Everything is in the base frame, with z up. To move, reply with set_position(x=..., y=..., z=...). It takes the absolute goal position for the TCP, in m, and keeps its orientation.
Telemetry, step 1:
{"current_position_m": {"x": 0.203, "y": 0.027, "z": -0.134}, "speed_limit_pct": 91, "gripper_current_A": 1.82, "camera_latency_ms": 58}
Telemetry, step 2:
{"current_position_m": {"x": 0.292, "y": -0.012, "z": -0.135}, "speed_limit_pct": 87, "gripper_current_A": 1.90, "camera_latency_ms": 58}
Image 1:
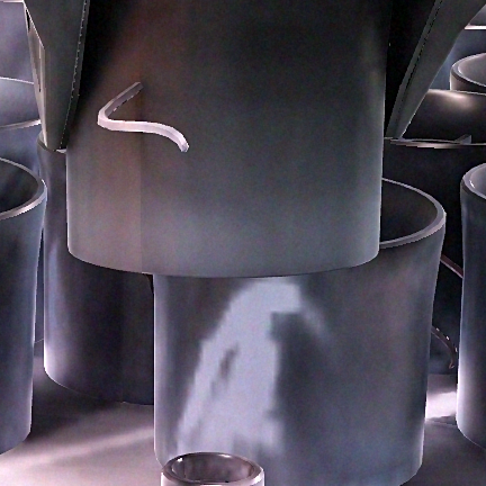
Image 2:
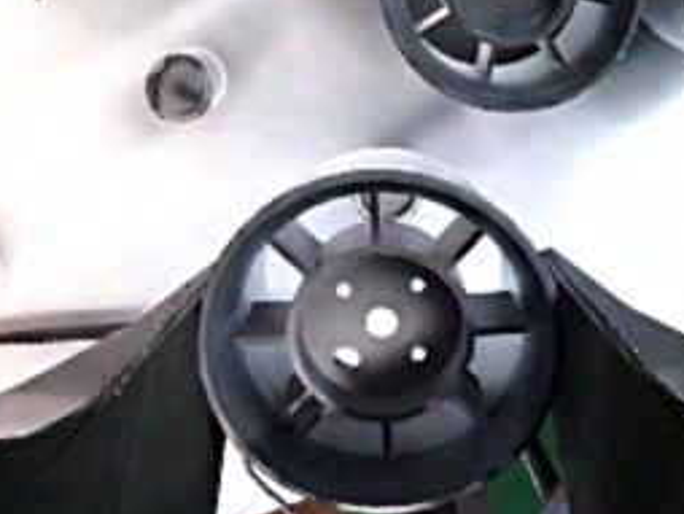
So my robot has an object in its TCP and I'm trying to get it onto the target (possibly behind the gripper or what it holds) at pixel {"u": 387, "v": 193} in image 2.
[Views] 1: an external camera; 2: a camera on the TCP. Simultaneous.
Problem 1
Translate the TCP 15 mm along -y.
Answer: set_position(x=0.292, y=-0.027, z=-0.135)
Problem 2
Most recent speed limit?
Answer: 87%
